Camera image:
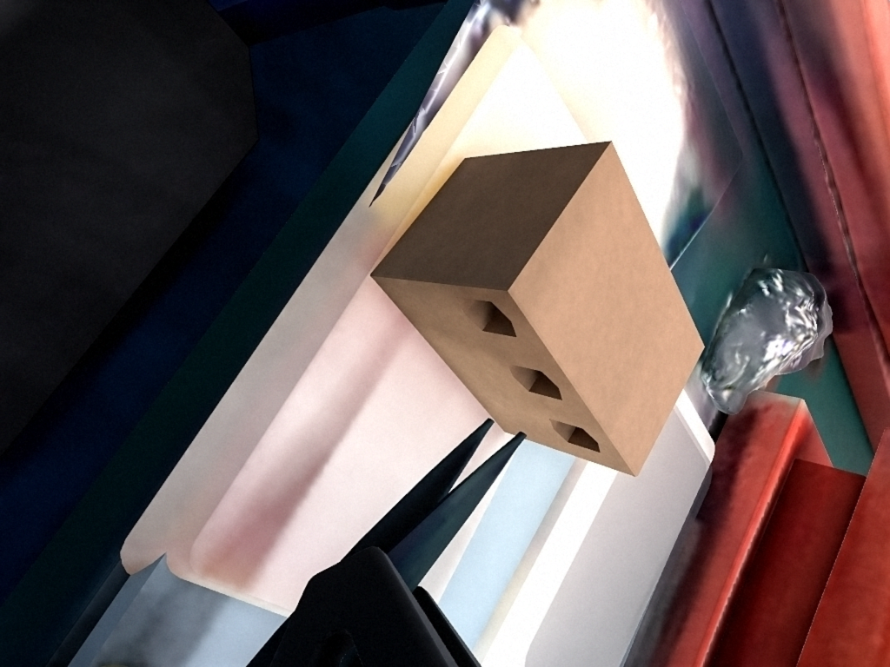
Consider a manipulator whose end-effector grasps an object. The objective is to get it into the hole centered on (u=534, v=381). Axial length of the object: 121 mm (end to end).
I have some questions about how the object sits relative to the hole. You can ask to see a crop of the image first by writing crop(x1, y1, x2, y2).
crop(300, 280, 650, 630)
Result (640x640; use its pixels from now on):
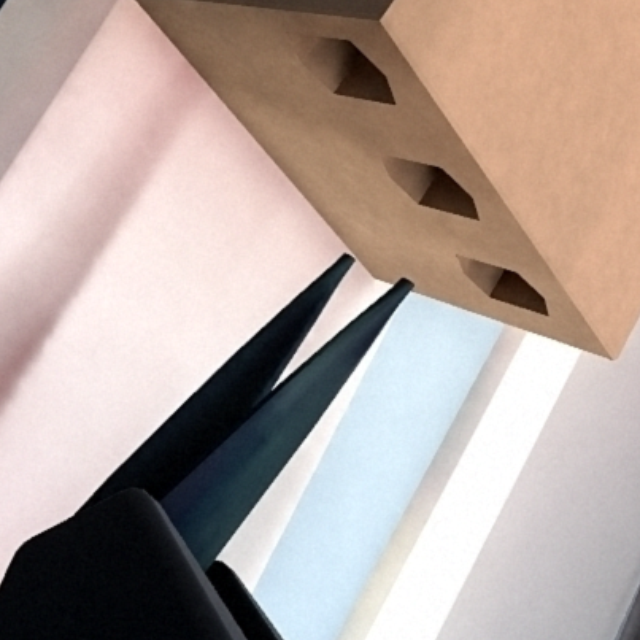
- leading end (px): [379, 266]
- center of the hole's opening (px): [429, 187]
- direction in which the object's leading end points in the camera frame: [0.66, -0.68, 0.32]
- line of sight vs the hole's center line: 69°
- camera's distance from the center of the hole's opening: 14.1 cm
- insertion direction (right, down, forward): [0.55, -0.76, 0.35]
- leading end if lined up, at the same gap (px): [367, 285]
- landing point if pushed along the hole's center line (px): [444, 162]
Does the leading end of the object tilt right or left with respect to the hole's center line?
right
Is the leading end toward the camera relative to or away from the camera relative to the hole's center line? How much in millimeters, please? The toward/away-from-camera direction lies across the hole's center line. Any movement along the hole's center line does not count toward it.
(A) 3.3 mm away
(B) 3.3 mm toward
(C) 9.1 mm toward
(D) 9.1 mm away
C
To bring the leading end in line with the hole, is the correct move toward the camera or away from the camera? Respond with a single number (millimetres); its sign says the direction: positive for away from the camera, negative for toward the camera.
+9.1
